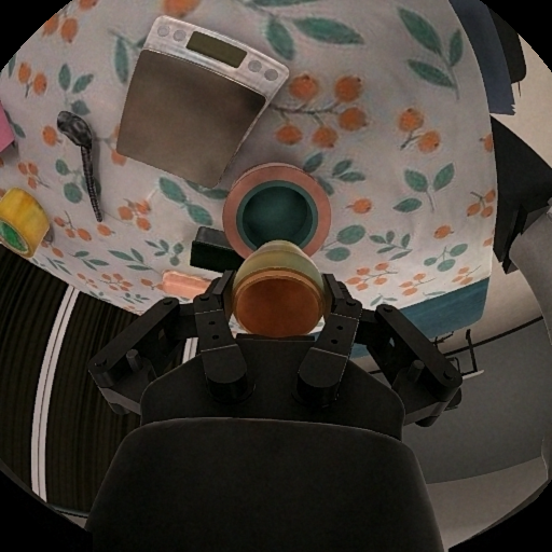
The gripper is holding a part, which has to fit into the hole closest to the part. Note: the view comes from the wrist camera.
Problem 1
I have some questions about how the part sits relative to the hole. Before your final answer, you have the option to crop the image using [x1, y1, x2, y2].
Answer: [160, 150, 390, 380]
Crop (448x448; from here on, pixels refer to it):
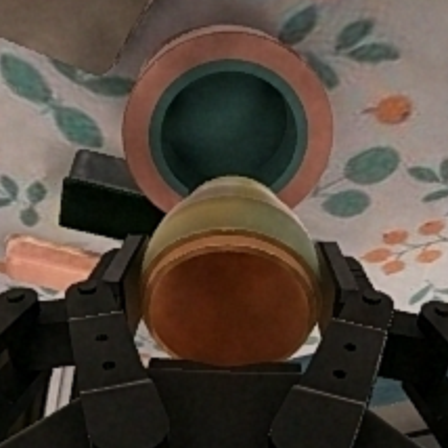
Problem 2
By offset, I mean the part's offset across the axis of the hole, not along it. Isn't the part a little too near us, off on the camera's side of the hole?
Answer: No
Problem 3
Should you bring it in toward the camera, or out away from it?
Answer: In toward the camera
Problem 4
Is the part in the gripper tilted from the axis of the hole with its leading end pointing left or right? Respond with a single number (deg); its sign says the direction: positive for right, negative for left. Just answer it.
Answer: +5.3
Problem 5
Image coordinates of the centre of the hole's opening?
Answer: (229, 138)
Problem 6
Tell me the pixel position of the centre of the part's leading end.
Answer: (233, 222)
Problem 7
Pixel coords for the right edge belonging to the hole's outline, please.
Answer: (296, 128)
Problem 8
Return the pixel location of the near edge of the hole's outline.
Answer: (218, 71)
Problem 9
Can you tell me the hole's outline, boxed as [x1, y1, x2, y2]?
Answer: [160, 71, 297, 200]
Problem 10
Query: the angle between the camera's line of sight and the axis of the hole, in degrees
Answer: 19.5°
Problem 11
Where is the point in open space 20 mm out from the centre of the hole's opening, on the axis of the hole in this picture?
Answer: (232, 155)
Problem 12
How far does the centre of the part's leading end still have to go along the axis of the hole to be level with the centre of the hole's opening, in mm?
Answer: Hard to tell from this far: roughly 16 to 36 mm. A closer look would settle it.
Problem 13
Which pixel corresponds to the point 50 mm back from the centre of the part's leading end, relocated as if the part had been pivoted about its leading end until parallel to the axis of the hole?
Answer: (244, 304)
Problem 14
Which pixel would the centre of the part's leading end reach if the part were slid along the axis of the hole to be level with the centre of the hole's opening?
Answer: (228, 191)
